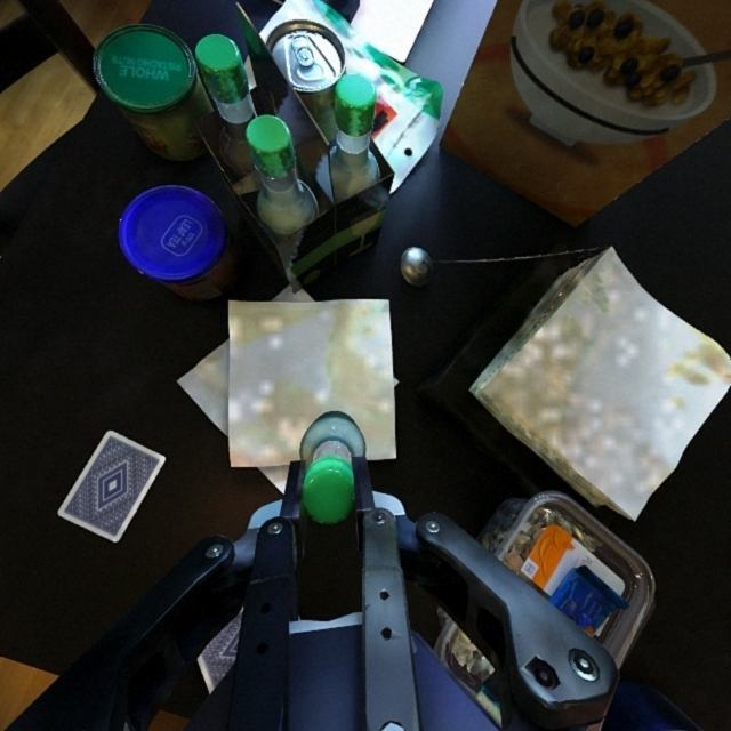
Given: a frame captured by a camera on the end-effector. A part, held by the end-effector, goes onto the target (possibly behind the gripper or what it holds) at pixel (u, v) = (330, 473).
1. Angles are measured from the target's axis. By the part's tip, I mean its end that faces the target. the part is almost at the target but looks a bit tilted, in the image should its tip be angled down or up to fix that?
its tip should be angled down.
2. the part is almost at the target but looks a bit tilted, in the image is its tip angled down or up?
its tip is angled up.
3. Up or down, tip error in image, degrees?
Up 7°
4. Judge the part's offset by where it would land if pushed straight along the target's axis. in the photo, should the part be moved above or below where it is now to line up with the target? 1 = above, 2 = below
1
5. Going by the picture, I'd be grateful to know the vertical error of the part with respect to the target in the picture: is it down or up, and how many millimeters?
Down, 2.4 mm
